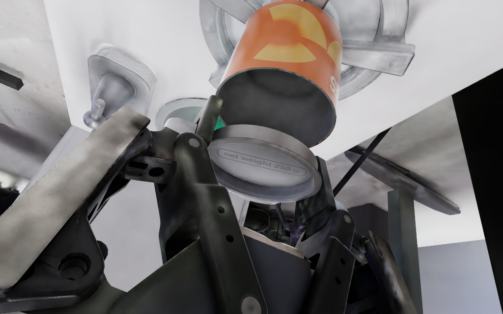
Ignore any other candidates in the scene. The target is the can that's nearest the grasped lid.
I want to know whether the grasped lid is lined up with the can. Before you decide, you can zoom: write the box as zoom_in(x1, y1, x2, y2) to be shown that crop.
zoom_in(180, 20, 390, 230)
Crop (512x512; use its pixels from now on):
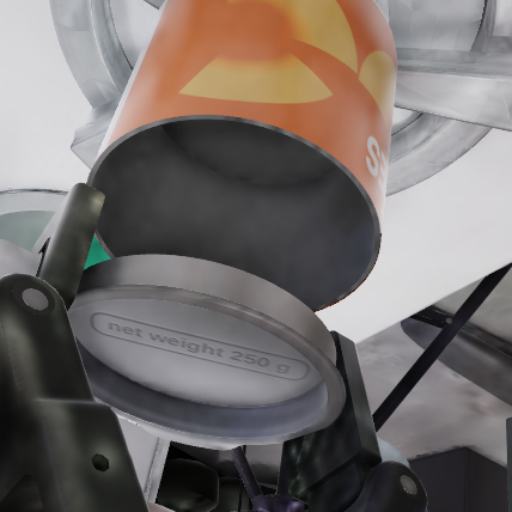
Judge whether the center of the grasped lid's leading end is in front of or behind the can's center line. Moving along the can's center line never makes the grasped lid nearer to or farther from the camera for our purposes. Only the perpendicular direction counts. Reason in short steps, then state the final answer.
Leading end at (195, 341), can at (227, 234)
Gap along the axis ≈ 20.8 mm
Pushed straight in, it lands at (214, 267)
Its miss has a component of 35.1 px away from the viewer
Scale that way ≈ 2.76 px/mm
Offset = 35.1 / 2.76 = 12.7 mm
Answer: Behind
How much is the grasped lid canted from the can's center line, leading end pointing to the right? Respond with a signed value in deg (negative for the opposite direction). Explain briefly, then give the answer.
Leading end at (195, 341)
10 mm back along its center line: (185, 381)
If it were straight, that would be at (185, 381)
The difference has a component of 0.2 px to the right
At about 4.73 px/mm, that's 0.2 / 4.73 = 0.0 mm
Its rear end leans asin(0.0 / 10) = 0° that way
Answer: 0
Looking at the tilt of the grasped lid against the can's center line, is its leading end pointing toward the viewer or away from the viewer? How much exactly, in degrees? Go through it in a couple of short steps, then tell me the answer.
If it were straight, the grasped lid would be seen about 60° from end-on
It's seen about 61° from end-on
Its rear end leans 61 - 60 = 1° away from the viewer, so its leading end points toward the viewer
Answer: 1 degree toward
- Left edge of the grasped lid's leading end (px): (62, 308)
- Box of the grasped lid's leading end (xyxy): [62, 255, 336, 405]
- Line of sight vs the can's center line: 50 degrees
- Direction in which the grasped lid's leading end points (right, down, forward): [0.23, -0.84, 0.49]
